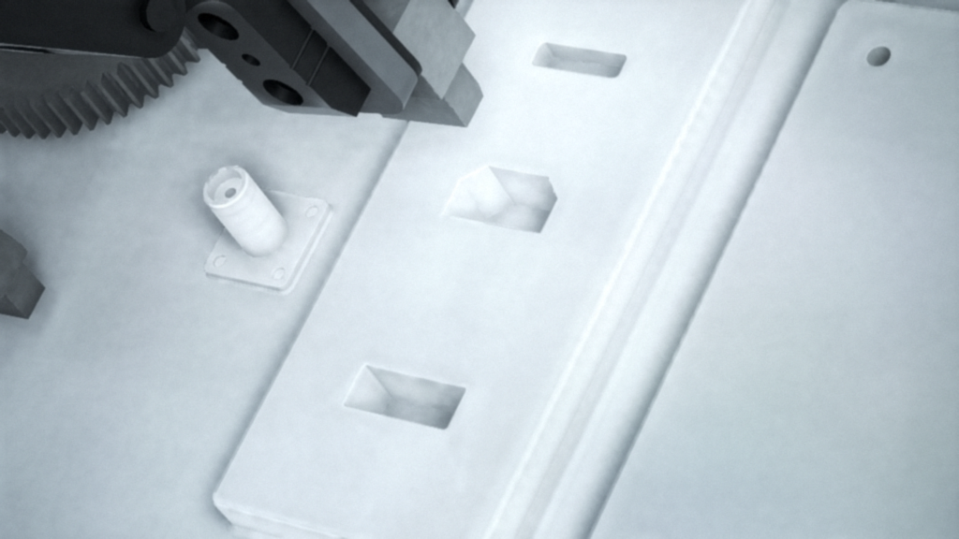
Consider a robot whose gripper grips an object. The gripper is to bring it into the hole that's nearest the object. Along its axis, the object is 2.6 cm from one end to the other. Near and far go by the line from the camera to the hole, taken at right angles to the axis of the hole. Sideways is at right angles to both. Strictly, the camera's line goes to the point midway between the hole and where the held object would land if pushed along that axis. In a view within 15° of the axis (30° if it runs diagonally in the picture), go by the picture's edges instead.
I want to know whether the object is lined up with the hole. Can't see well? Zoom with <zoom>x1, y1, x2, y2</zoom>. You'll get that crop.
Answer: <zoom>340, 0, 640, 300</zoom>
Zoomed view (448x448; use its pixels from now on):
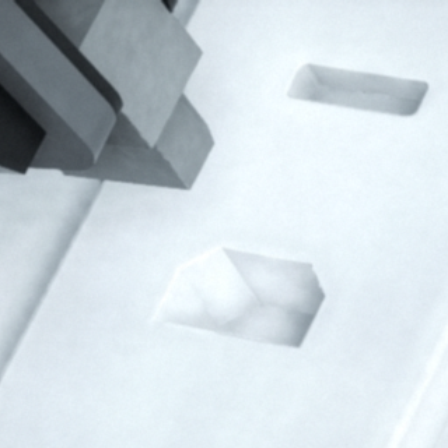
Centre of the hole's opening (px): (244, 294)
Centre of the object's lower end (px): (143, 151)
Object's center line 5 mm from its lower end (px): (120, 122)
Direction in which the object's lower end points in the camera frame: [0.45, 0.55, 0.70]
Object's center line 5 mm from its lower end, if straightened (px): (123, 122)
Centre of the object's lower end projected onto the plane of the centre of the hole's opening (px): (236, 285)
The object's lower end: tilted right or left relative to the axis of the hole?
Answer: Right
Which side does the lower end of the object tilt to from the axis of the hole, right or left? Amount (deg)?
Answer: Right, 2.7°
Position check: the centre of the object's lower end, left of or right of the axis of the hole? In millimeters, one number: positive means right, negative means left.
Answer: -0.2
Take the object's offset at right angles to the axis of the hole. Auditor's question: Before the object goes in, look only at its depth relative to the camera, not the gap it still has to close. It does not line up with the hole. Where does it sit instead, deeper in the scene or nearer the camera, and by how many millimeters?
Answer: Deeper in the scene, 1.7 mm
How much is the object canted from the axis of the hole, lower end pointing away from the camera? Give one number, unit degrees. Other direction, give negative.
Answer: -4.1
